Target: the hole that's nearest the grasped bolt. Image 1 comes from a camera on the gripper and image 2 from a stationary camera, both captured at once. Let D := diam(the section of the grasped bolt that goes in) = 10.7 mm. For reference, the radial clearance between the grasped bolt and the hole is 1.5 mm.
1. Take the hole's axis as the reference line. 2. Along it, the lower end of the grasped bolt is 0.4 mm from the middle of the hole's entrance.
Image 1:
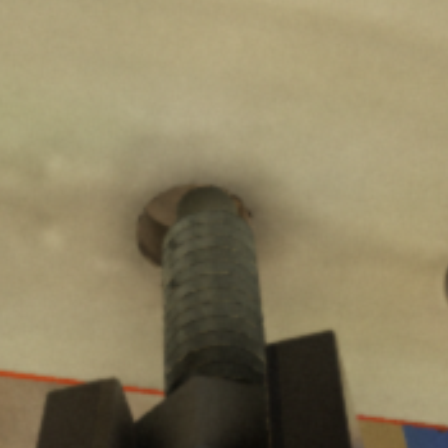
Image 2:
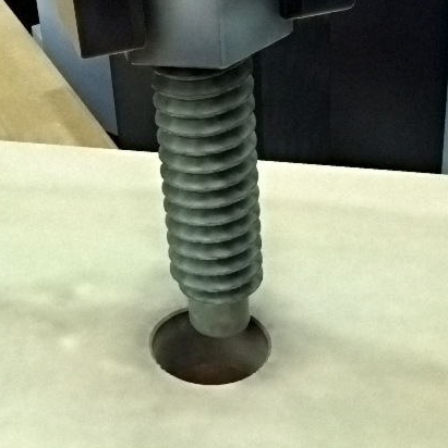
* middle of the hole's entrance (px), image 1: [195, 232]
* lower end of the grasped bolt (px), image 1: [206, 208]
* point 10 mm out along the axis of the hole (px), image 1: [198, 282]
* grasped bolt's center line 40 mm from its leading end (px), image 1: [220, 438]
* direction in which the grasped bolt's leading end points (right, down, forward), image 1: [-0.09, -0.59, 0.80]
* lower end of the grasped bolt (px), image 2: [219, 320]
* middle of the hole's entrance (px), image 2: [209, 343]
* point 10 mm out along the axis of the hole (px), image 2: [205, 280]
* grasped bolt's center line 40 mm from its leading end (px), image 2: [198, 39]
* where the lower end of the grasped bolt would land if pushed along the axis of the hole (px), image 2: [219, 322]
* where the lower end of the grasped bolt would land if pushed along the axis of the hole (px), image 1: [205, 207]

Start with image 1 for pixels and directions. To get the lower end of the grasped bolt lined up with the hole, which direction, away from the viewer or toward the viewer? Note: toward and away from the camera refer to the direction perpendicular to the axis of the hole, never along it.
away

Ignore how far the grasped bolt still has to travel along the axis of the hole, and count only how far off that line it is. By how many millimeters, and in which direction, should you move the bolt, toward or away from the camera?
3.7 mm away from the camera

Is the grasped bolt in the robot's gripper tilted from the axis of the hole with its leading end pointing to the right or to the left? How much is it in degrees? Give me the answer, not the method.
right, 0.6 deg

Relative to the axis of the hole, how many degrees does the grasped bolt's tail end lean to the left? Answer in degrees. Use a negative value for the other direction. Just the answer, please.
0.6

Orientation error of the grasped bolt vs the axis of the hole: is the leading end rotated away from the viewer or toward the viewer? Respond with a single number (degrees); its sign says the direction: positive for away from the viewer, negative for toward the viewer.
0.5

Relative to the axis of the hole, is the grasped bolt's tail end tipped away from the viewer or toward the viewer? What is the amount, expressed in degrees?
toward, 0.5 deg

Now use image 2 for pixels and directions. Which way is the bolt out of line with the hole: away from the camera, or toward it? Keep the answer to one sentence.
It is out of line away from the camera.

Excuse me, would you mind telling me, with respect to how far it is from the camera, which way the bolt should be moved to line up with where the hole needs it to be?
Nearer the camera

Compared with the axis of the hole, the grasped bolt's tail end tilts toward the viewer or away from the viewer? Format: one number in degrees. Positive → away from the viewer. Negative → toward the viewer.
0.5

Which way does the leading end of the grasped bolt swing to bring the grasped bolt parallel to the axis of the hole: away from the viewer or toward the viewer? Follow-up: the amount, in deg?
away, 0.5 deg

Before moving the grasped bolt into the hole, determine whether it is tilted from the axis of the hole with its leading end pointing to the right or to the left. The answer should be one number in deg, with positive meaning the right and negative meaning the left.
0.6
